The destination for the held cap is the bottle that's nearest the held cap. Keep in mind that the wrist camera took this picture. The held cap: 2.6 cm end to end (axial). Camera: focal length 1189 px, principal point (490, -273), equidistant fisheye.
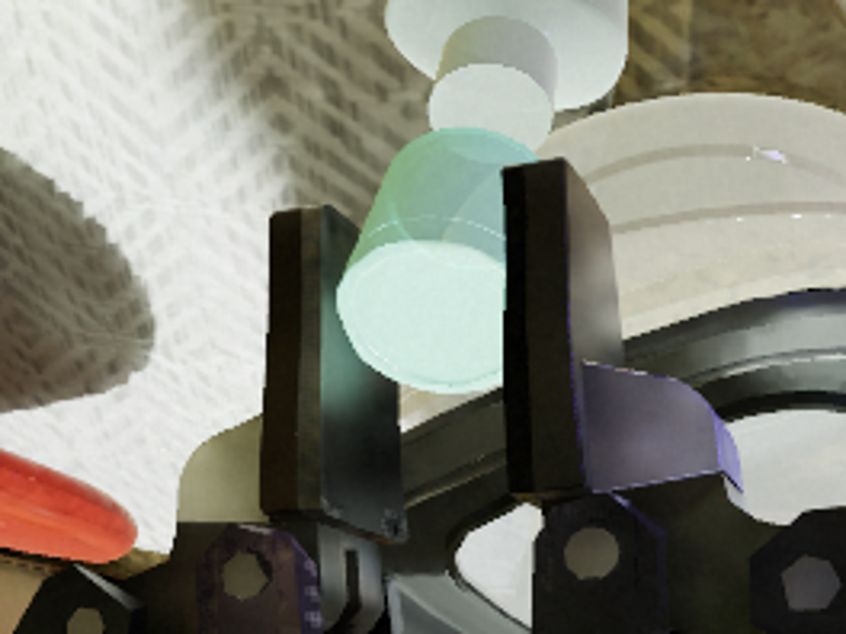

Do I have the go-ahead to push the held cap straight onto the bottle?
Not yet. Tilt the held cap's back end 2.7° right and 6.1° away from the camera, pivoting on its leading end. Then guide it straight on.
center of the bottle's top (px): (490, 114)
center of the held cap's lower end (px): (470, 200)
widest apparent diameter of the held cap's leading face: 177 px
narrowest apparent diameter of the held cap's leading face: 142 px
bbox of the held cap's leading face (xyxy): [384, 125, 558, 269]
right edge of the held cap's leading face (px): (558, 216)
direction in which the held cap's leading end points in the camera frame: [0.13, -0.18, 0.98]
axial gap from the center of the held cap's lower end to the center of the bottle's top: 19.4 mm
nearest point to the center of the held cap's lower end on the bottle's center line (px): (474, 200)
